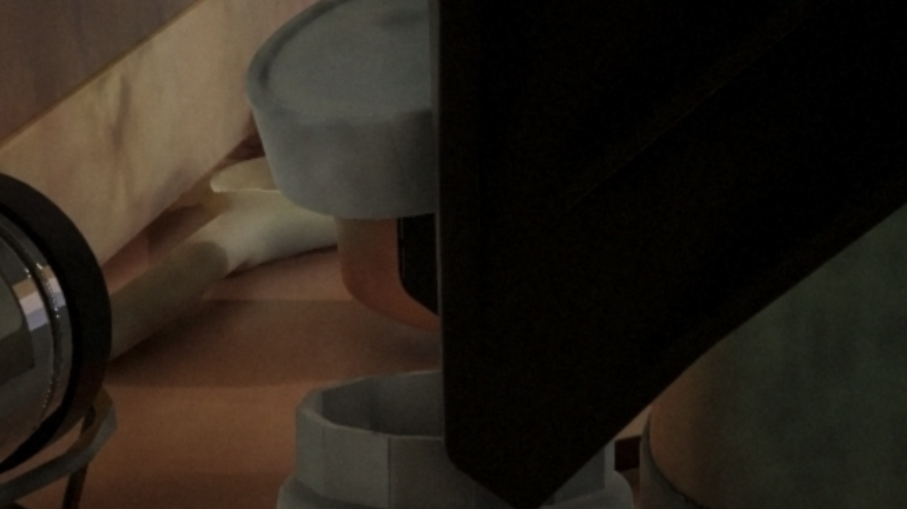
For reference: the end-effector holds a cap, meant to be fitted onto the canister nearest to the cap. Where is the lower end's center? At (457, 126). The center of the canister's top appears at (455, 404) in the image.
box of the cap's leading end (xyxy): [274, 37, 642, 221]
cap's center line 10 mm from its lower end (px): (432, 45)
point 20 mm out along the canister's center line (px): (454, 228)
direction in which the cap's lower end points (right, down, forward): [0.26, 0.86, 0.44]
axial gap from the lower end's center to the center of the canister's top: 33.1 mm
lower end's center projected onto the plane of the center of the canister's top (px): (458, 422)
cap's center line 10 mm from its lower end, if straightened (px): (457, 35)
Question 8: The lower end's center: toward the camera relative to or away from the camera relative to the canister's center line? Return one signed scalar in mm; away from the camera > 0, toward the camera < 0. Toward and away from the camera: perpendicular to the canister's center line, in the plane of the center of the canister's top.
-9.3
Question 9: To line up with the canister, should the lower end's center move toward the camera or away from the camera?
away
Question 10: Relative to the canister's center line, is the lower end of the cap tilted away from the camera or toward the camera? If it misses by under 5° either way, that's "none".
away
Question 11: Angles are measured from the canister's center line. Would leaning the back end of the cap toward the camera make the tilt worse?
Yes
